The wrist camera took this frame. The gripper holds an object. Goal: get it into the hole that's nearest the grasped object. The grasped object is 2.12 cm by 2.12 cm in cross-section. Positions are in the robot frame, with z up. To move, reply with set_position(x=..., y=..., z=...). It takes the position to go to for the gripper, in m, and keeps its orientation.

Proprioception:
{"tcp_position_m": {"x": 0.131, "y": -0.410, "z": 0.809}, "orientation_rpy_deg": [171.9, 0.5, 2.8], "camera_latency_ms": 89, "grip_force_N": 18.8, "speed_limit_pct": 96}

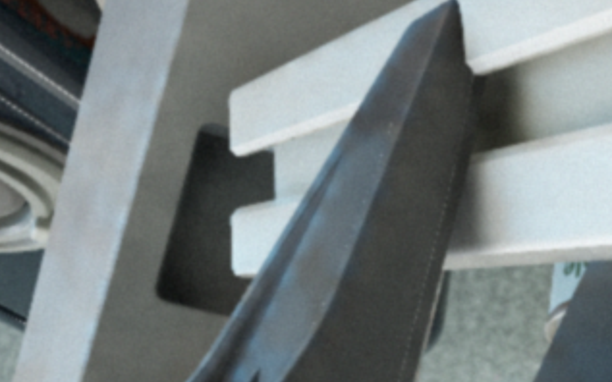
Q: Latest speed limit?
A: 96%
